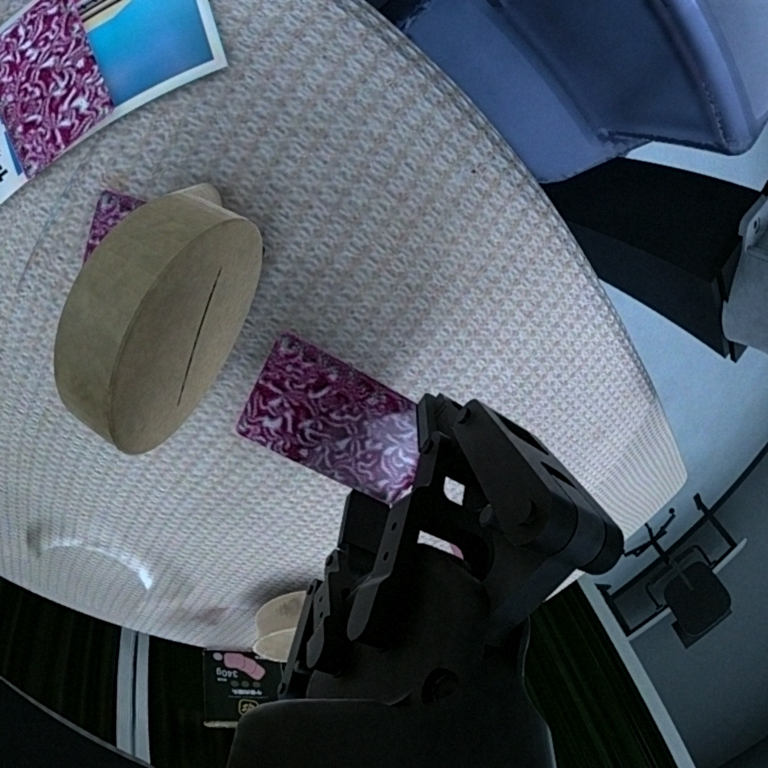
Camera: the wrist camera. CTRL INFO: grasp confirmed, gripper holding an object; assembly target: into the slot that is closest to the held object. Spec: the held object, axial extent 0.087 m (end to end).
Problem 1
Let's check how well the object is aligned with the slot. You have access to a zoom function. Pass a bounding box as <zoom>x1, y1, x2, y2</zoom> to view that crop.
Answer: <zoom>130, 190, 500, 560</zoom>
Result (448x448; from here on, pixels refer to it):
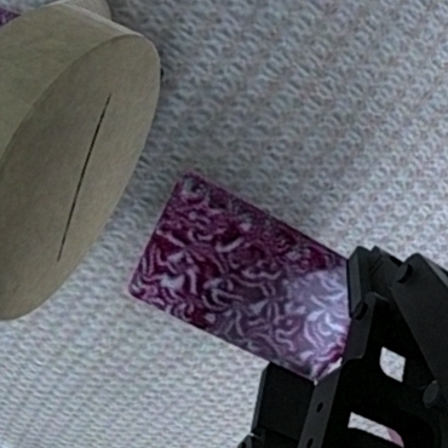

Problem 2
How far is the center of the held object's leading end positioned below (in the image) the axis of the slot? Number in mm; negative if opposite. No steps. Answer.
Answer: 2.7

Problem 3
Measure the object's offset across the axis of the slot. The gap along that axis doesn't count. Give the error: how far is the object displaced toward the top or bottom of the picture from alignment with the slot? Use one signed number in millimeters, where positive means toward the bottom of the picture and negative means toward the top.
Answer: +2.7 mm

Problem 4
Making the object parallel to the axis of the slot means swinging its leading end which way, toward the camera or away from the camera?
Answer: Away

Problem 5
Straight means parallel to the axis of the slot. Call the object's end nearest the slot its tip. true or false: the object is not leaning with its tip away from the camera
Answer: true

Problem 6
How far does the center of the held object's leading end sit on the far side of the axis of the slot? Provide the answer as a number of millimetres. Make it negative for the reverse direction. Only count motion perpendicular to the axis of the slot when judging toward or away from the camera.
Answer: 34.0

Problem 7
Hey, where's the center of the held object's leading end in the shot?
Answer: [151, 234]

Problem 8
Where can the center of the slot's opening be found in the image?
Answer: [79, 184]

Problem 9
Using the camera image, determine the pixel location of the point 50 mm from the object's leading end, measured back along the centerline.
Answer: [273, 299]

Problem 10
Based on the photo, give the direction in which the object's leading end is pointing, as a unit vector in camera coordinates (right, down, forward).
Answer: [-0.85, -0.47, -0.22]

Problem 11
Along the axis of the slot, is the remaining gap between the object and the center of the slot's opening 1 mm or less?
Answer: No

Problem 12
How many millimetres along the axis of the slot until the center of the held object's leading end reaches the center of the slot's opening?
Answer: 20.2 mm

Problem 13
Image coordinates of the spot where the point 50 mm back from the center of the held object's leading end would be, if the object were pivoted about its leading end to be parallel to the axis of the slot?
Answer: [275, 300]

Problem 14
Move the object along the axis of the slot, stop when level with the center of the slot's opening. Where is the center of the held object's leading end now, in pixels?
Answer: [105, 208]

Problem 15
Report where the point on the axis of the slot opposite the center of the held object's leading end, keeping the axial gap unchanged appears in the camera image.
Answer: [136, 216]
